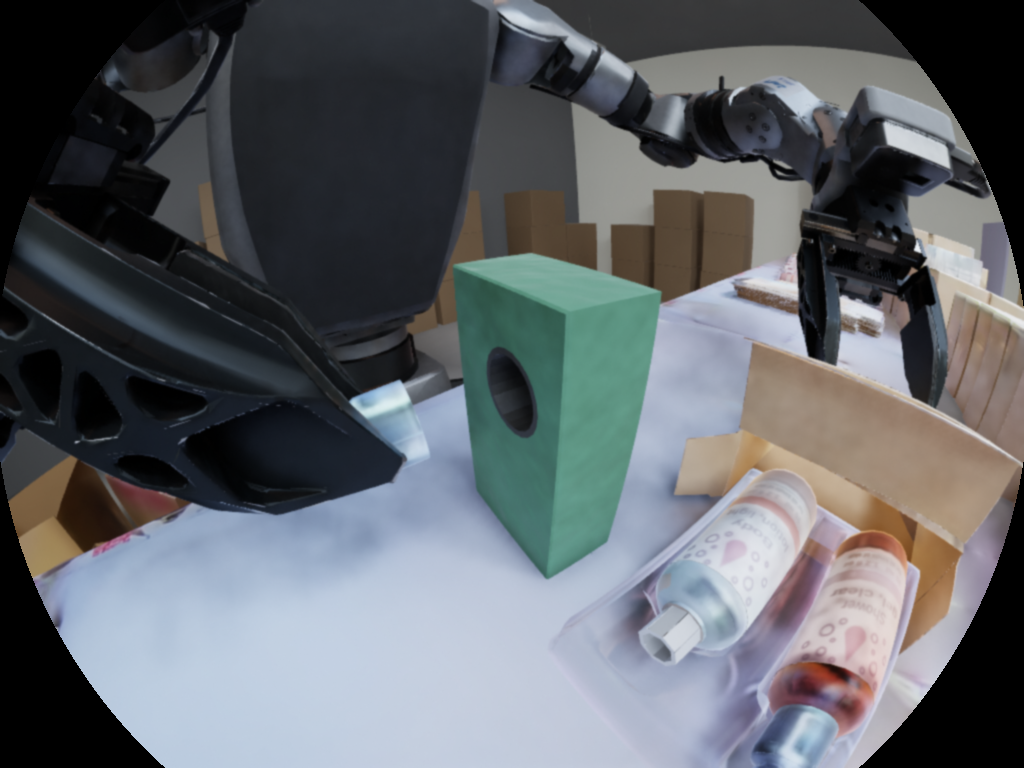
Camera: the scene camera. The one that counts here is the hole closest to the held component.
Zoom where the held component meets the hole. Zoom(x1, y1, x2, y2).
zoom(380, 280, 590, 490)
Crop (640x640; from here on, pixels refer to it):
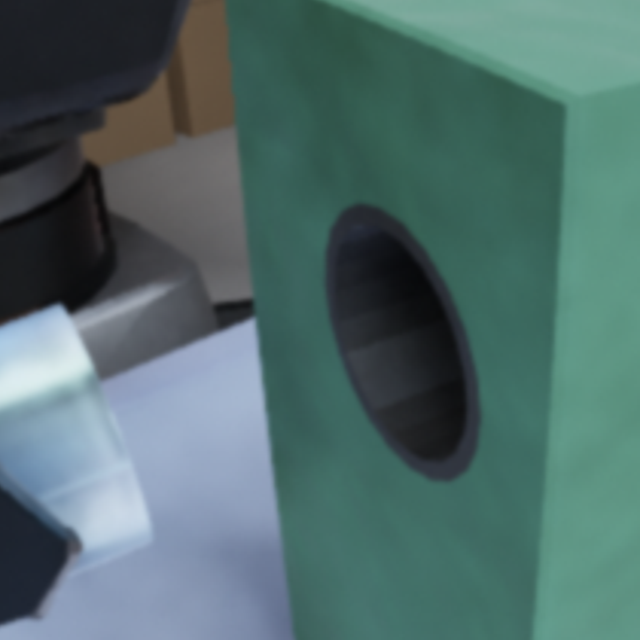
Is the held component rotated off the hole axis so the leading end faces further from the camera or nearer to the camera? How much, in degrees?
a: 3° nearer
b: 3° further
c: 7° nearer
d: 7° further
a
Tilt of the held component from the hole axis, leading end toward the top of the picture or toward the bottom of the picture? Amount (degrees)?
Up, 3°
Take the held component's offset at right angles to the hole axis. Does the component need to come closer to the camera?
No.
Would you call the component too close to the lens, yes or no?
Yes
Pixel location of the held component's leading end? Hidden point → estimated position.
x=105, y=422
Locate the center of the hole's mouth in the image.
x=395, y=344
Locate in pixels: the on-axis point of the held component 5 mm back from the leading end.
x=37, y=449
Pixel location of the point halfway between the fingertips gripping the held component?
x=8, y=480
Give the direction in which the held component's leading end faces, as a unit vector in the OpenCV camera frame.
[0.85, -0.34, 0.39]
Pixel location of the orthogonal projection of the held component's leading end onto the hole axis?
x=110, y=445
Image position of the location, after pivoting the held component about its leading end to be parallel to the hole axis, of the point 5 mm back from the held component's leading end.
x=36, y=446
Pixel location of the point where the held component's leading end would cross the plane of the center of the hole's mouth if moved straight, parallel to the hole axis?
x=393, y=323
